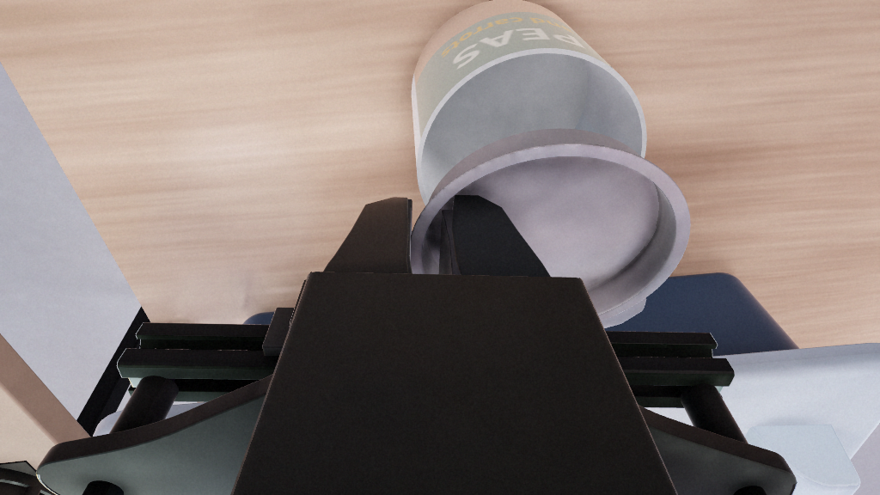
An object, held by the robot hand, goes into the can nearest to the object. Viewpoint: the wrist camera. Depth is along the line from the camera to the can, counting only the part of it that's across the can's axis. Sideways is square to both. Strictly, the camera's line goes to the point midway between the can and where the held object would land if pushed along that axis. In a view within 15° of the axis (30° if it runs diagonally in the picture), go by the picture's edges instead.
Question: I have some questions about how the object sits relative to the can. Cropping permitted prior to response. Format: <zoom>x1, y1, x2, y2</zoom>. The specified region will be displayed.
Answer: <zoom>360, 40, 770, 450</zoom>
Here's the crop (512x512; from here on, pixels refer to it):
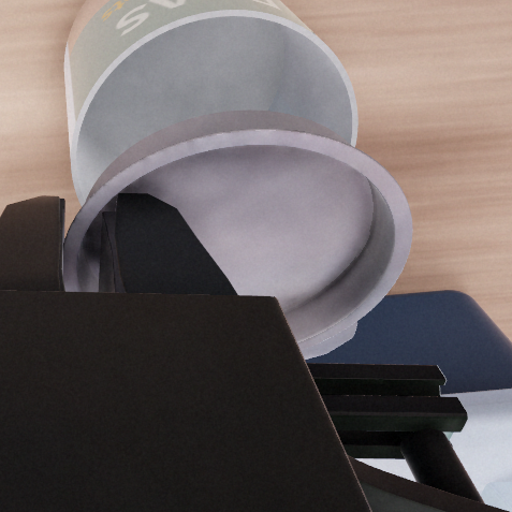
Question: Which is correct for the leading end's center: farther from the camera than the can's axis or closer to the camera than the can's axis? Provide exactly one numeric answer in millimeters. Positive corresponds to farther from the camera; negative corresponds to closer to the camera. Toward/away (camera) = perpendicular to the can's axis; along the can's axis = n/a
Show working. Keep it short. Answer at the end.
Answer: Leading end at x=224, y=233, can at x=214, y=157
Gap along the axis ≈ 17.7 mm
Pushed straight in, it lands at x=206, y=188
Its miss has a component of 25.7 px farther from the camera
Scale that way ≈ 3.79 px/mm
Offset = 25.7 / 3.79 = 6.8 mm
=> +6.8
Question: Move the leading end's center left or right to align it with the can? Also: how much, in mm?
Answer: Right, 4.1 mm
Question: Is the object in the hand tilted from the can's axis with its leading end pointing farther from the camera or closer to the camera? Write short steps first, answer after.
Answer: If it were straight, the object would be seen about 38° from end-on
It's seen about 46° from end-on
Its back end leans 46 - 38 = 8° farther from the camera, so its leading end points closer to the camera
=> Closer
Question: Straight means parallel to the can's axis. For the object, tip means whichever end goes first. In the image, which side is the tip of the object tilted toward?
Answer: Right
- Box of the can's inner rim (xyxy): [76, 16, 352, 266]
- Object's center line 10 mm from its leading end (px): x=231, y=269
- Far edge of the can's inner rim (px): x=254, y=255
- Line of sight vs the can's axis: 31°
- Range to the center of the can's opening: 14.5 cm
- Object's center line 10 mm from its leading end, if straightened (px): x=235, y=262
